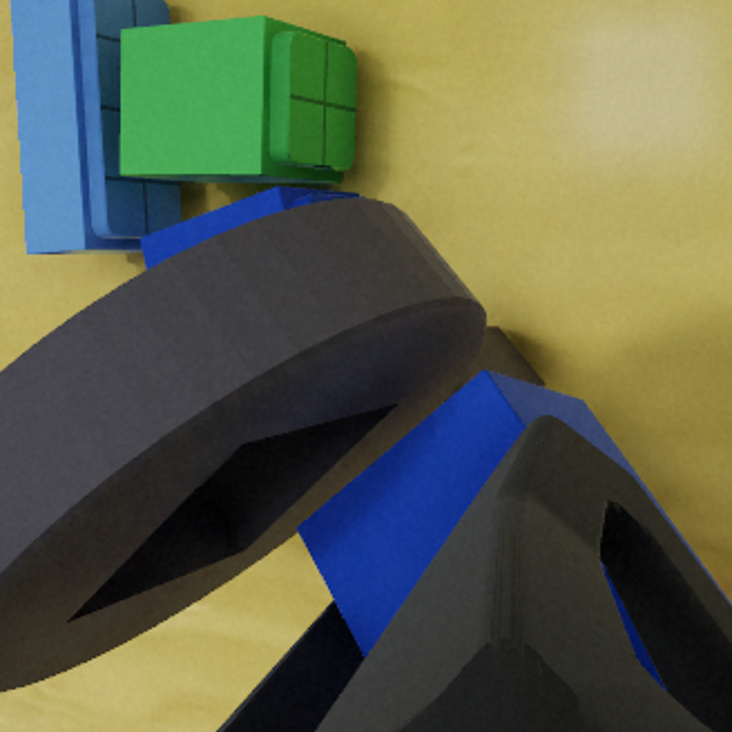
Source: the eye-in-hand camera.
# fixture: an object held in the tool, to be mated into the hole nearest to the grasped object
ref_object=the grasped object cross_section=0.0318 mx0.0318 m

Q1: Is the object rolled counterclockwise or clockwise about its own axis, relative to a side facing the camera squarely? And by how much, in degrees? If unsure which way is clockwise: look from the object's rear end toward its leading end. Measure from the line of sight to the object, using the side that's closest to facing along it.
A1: 21° counterclockwise
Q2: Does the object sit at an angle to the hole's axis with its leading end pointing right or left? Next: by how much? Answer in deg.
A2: 6° right
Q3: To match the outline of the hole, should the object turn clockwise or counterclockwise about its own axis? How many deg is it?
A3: 7° counterclockwise
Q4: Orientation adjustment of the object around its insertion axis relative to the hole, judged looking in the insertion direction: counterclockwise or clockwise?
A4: counterclockwise
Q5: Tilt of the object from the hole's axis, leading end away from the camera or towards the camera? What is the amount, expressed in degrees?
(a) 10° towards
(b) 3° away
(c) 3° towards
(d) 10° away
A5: d
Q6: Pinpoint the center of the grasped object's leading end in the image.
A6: [447, 460]
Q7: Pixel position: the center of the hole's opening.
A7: [242, 506]
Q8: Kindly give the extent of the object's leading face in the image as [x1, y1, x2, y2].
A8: [294, 367, 583, 530]
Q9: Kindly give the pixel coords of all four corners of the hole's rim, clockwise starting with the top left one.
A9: [237, 445], [399, 402], [245, 550], [65, 623]
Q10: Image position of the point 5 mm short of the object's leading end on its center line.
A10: [467, 491]
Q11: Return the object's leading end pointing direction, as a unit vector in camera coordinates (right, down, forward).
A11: [-0.47, -0.75, 0.46]
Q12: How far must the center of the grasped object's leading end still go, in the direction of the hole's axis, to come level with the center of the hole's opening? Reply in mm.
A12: 11.1 mm
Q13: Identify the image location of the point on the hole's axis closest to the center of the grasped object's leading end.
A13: [289, 576]
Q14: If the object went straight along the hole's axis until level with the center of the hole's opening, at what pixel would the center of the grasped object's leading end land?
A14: [397, 394]
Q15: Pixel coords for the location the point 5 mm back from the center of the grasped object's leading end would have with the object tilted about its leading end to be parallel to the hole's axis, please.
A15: [470, 490]
